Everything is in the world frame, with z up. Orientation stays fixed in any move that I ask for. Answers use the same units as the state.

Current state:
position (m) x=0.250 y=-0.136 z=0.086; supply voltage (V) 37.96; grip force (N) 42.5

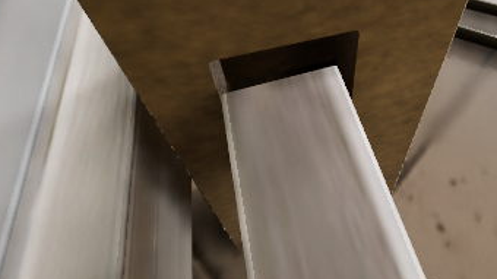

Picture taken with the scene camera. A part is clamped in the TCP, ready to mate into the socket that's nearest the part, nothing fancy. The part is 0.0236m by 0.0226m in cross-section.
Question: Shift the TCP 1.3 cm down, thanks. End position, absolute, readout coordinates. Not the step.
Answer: x=0.250 y=-0.136 z=0.073
